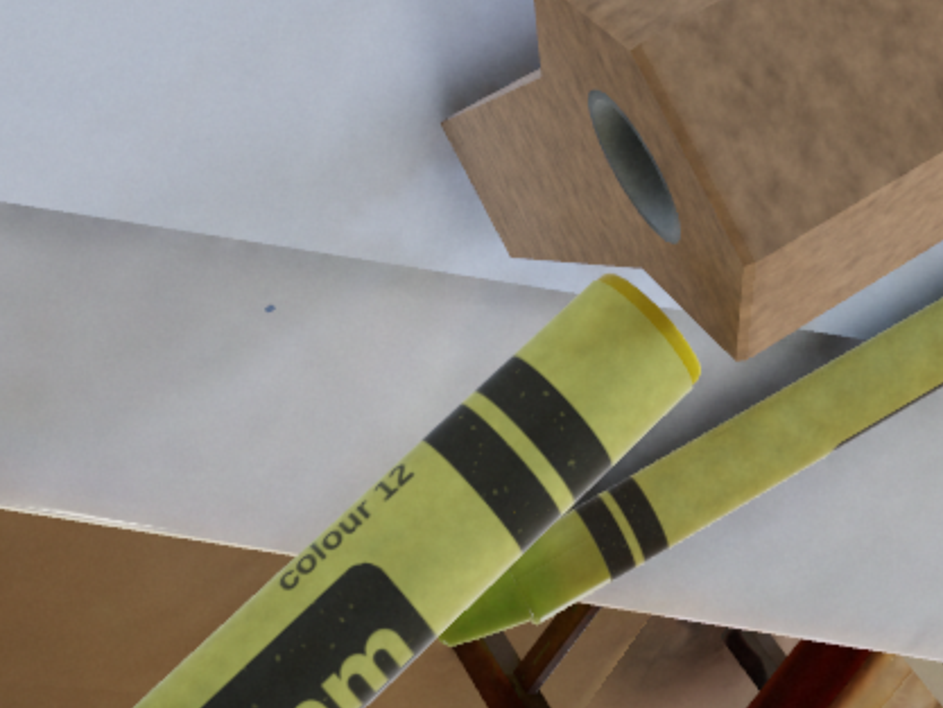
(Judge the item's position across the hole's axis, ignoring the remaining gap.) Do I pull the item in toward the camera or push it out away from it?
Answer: Push it out away from the camera, 0.9 mm.
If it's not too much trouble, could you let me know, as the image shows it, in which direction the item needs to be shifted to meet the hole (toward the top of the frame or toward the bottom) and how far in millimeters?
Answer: Toward the top of the frame, 8.2 mm
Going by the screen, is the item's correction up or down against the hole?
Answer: The correction is up on the screen.
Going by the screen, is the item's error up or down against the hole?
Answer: The error is down on the screen.
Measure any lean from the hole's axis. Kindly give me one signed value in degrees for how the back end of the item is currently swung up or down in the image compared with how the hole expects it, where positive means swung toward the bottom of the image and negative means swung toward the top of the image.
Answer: +12°
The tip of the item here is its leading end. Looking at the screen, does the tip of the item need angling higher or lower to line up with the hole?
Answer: Lower
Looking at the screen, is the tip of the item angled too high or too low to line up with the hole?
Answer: Too high
